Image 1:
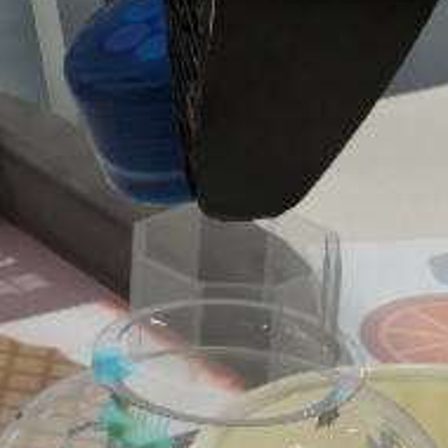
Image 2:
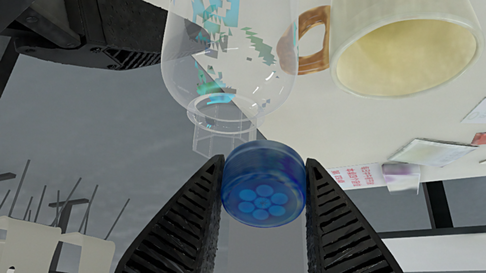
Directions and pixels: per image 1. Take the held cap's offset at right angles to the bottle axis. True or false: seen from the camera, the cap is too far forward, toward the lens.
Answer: False
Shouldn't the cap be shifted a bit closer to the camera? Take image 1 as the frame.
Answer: Yes
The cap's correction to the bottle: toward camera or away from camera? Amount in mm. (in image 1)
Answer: Toward camera, 16 mm.
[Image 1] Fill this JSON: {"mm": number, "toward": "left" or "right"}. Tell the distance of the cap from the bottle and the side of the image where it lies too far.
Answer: {"mm": 2, "toward": "left"}
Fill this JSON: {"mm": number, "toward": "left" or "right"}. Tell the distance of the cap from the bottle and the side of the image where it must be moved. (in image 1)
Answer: {"mm": 2, "toward": "right"}
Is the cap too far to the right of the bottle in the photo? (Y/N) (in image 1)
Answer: N
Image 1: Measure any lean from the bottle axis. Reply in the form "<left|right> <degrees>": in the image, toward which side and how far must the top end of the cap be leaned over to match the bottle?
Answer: right 24
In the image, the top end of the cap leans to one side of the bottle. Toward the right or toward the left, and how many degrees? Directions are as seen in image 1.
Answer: Toward the left, 24°
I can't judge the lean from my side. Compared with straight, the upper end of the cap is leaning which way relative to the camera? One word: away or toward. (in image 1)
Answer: toward
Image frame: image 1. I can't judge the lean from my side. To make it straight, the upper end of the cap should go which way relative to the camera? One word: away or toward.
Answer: away
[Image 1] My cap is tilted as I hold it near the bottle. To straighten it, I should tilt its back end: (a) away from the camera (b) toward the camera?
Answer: a
